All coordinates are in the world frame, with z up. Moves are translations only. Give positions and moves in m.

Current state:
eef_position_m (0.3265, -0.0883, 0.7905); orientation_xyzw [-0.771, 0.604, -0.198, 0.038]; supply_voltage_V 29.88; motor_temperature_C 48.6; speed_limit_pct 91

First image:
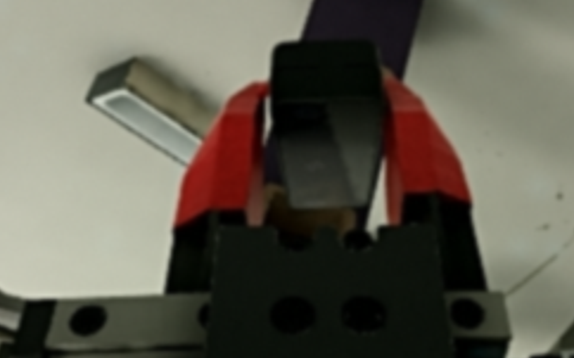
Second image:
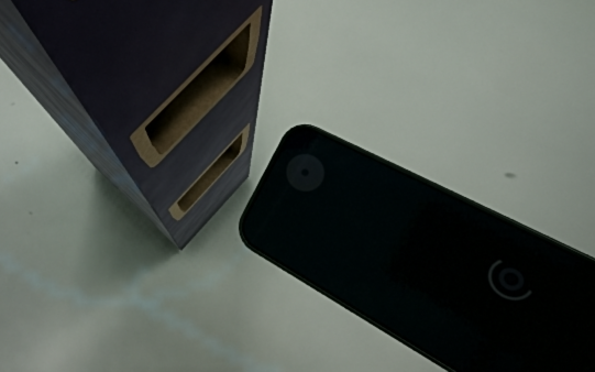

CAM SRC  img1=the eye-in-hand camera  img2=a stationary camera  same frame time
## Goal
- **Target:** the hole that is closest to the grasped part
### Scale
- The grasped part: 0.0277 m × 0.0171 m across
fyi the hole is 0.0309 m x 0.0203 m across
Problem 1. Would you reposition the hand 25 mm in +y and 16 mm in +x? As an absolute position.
(0.3425, -0.0633, 0.7905)
